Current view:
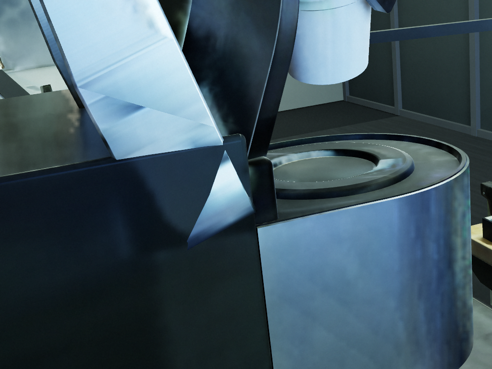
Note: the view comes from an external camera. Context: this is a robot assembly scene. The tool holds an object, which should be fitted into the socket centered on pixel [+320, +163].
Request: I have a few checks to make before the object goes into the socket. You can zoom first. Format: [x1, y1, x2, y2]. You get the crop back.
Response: [220, 0, 470, 250]
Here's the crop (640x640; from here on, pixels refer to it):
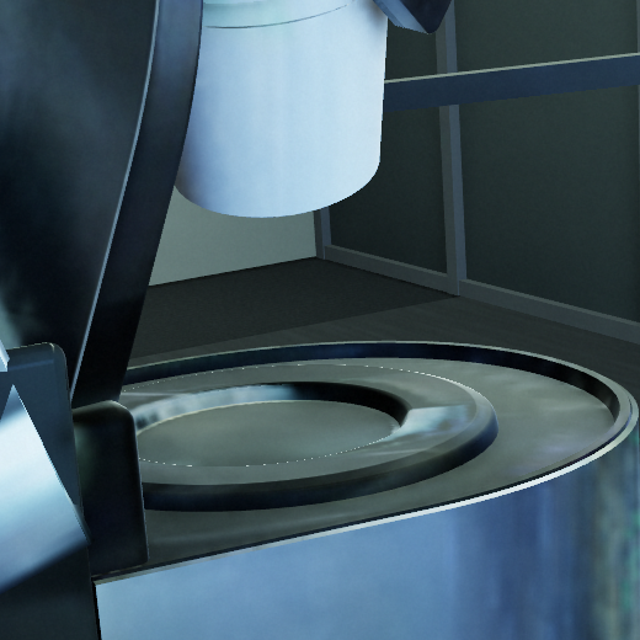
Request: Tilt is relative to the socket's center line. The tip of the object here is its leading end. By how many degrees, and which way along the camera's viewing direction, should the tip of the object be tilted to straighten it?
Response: 21.1° toward the camera
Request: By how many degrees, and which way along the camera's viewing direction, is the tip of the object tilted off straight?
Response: 21.1° away from the camera
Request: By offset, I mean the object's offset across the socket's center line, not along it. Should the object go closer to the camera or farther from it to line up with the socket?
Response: Closer
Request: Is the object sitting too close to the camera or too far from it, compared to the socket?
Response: Too far
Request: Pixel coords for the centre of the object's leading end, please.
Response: (275, 168)
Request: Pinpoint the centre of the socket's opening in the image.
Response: (257, 419)
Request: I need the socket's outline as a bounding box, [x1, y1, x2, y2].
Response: [110, 380, 409, 463]
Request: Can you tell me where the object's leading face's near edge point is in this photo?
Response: (280, 220)
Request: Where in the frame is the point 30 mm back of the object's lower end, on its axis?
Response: (263, 10)
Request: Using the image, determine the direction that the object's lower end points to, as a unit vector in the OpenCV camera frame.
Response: [0.14, 0.78, 0.61]
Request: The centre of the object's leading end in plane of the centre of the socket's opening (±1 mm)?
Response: No
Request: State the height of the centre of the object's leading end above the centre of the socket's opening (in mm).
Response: 44 mm
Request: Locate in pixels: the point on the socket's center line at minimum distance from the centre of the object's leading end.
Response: (237, 177)
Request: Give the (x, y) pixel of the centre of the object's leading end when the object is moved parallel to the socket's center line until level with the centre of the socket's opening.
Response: (292, 405)
